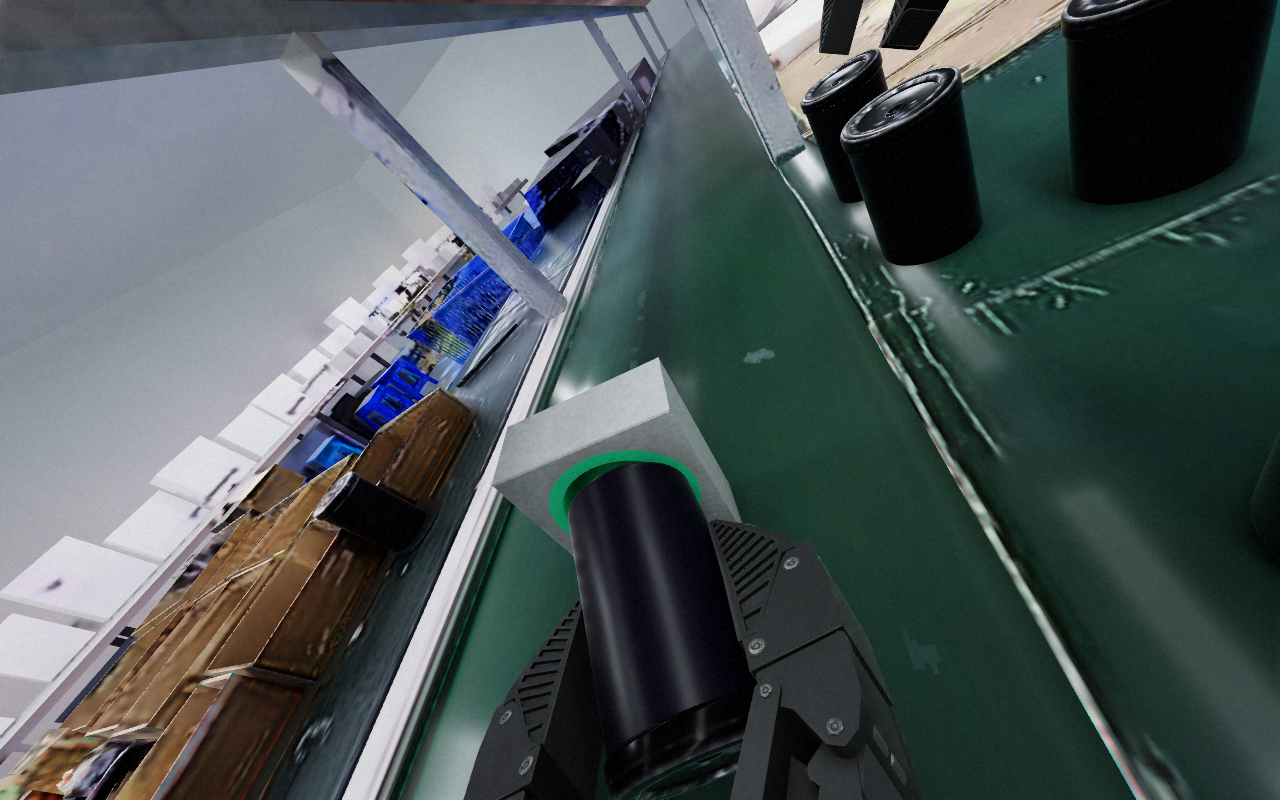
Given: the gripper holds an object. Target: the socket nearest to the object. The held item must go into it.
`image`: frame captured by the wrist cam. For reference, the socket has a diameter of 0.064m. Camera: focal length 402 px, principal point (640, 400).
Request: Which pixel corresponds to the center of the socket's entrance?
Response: (626, 504)
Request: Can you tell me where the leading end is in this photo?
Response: (630, 505)
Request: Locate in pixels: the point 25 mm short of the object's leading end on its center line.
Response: (644, 551)
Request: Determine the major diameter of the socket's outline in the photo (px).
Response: 125
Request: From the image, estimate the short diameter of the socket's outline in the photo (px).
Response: 79
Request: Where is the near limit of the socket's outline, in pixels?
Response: (623, 460)
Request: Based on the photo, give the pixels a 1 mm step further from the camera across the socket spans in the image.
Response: 1.2
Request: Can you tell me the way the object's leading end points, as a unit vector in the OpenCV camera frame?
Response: [-0.27, -0.61, 0.75]
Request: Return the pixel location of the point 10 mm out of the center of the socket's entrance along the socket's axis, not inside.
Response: (627, 520)
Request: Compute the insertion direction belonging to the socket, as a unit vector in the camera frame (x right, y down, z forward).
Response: [-0.08, -0.61, 0.79]
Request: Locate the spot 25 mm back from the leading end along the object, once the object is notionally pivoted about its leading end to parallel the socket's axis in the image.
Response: (633, 552)
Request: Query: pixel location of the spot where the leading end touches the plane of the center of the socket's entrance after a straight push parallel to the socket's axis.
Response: (629, 493)
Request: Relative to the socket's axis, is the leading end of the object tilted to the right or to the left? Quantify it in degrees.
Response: 11.2 deg left
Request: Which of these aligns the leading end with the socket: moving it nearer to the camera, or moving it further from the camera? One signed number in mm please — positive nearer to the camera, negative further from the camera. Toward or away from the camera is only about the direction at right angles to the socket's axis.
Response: -8.4
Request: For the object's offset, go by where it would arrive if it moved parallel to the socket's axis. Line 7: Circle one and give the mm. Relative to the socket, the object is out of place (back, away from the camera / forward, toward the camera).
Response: Forward, toward the camera, 8.4 mm
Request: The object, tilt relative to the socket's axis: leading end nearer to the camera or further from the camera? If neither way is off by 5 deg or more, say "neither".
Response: neither
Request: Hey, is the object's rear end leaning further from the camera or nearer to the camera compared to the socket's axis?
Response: further
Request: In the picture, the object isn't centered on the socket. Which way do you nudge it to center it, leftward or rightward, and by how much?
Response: Leftward, 2.2 mm
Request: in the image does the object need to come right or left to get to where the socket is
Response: left
